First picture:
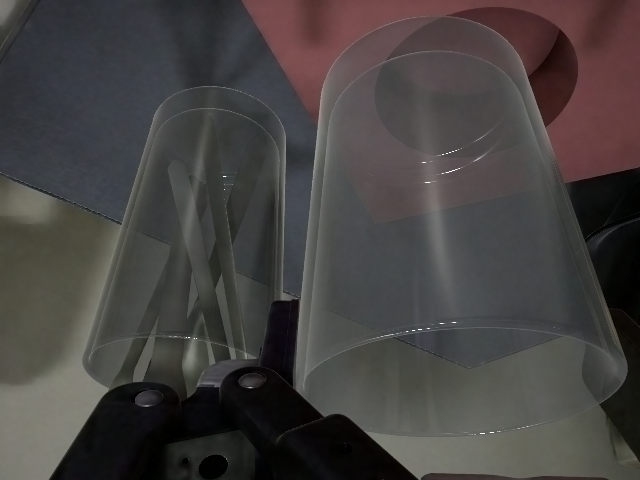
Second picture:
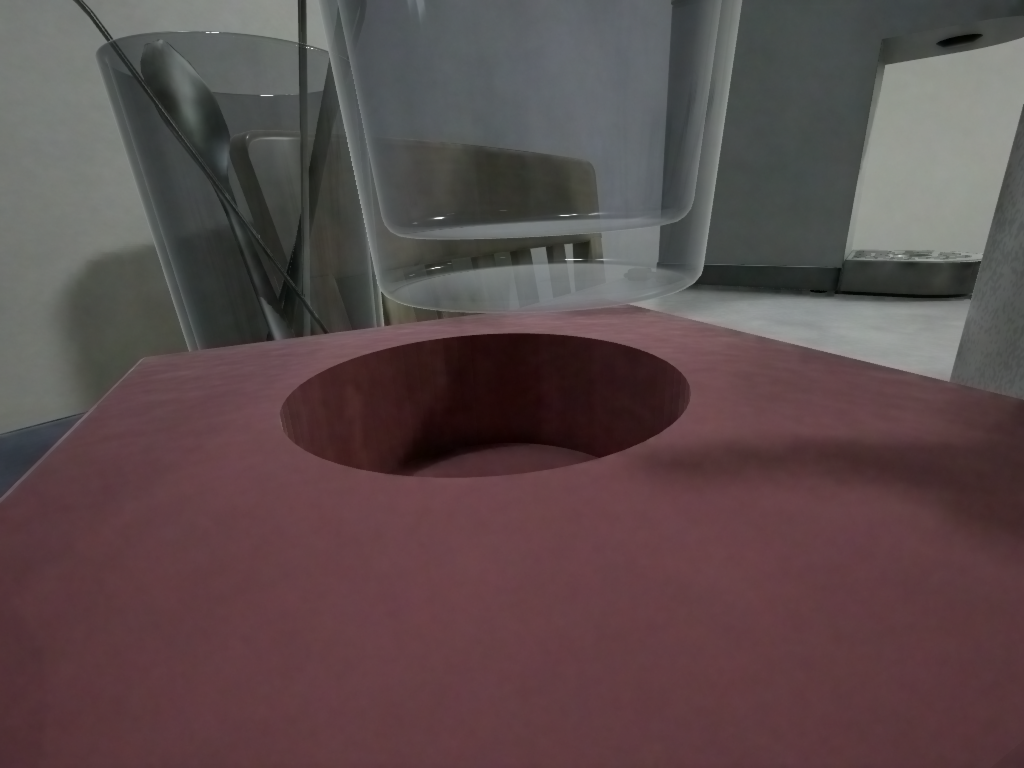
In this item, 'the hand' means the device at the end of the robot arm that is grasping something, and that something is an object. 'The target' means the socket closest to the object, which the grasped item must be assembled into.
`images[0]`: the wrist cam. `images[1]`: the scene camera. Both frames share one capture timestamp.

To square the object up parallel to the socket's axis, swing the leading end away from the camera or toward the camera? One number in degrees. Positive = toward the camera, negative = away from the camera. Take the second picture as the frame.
1
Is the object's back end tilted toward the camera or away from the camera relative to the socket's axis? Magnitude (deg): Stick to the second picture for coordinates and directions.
toward, 1°
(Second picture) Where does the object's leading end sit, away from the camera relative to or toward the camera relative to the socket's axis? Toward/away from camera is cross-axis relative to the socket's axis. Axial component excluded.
away
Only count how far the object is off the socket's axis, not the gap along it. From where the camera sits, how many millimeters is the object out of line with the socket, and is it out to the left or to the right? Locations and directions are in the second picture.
10.4 mm, to the right
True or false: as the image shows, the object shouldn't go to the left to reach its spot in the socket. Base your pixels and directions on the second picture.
False
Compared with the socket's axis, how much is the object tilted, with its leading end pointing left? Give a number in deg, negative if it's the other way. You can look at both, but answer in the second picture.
-1
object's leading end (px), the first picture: (420, 96)
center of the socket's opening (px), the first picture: (473, 92)
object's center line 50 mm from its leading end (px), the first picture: (435, 225)
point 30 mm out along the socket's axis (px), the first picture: (483, 158)
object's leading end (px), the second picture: (537, 282)
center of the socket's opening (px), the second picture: (487, 379)
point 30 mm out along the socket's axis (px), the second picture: (476, 200)
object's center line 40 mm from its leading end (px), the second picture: (529, 58)
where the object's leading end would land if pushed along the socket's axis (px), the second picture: (539, 346)
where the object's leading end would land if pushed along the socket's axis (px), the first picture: (418, 67)
